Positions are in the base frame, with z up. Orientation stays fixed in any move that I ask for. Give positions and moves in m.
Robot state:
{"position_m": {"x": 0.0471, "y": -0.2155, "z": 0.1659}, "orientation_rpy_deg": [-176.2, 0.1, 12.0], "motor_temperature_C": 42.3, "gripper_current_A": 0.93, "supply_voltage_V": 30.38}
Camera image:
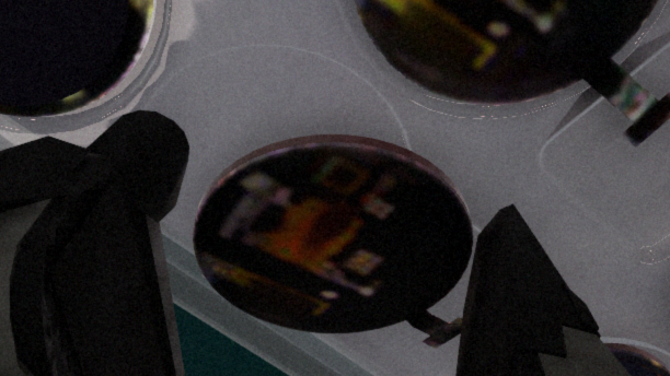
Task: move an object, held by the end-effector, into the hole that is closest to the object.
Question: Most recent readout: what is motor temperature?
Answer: 42.3 C

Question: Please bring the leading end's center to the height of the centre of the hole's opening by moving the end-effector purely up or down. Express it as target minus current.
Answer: {"x": 0.0000, "y": 0.0000, "z": -0.0066}

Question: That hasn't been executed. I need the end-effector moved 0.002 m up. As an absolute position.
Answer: {"x": 0.0471, "y": -0.2155, "z": 0.1679}
